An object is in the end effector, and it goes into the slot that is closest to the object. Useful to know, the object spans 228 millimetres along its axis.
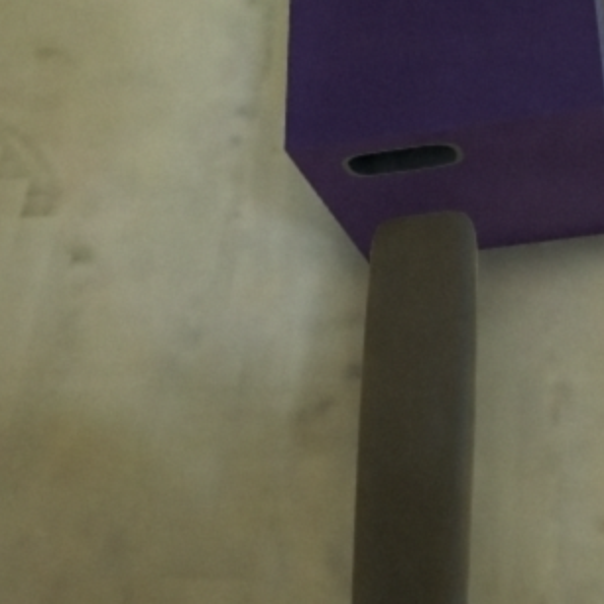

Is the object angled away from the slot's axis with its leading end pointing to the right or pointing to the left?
Right
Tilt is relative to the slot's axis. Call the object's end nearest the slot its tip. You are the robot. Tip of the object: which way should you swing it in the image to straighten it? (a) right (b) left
b
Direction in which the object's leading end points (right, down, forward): [-0.02, -0.78, 0.62]
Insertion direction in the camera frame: [-0.06, -0.89, 0.45]
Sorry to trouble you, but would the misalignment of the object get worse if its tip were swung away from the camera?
Yes
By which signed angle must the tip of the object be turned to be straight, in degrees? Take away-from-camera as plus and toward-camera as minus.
-11°
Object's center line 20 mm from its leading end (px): [420, 342]
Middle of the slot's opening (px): [402, 160]
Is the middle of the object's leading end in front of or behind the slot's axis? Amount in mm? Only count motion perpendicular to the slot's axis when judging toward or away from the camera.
In front, 1.1 mm
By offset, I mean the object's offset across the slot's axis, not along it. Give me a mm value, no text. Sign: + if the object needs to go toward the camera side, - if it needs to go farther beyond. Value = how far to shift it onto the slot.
-1.1
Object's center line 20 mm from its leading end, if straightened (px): [428, 354]
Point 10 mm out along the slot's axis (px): [403, 222]
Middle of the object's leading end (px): [425, 218]
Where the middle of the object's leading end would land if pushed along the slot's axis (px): [423, 156]
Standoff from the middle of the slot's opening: 10.0 mm
